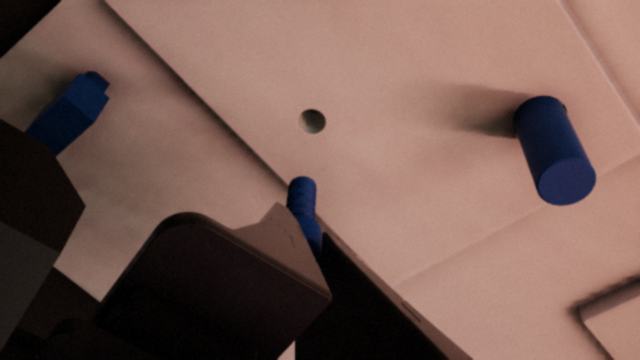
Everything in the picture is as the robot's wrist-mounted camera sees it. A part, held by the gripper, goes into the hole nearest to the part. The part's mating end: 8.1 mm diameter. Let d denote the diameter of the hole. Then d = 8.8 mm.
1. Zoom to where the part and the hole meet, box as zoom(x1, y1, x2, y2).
zoom(190, 70, 390, 270)
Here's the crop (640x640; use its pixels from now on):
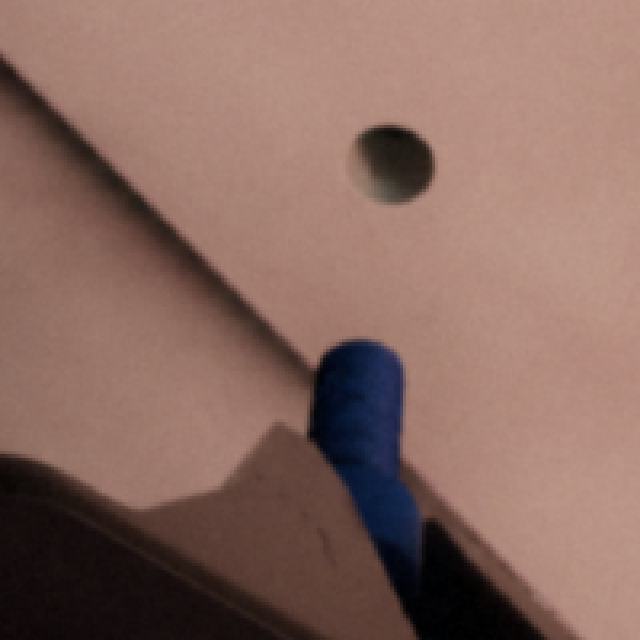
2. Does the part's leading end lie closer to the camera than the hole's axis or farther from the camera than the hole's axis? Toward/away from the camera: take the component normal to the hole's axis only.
Farther
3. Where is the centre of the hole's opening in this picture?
(389, 165)
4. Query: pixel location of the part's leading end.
(360, 375)
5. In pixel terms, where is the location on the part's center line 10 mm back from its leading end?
(353, 444)
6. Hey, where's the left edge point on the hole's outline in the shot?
(345, 160)
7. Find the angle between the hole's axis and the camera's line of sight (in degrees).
30.0
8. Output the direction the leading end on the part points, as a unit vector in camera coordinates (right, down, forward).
[0.04, -0.58, 0.81]
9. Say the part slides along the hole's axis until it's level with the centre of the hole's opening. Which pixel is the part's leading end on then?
(384, 187)
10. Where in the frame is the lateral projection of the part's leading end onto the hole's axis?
(366, 353)
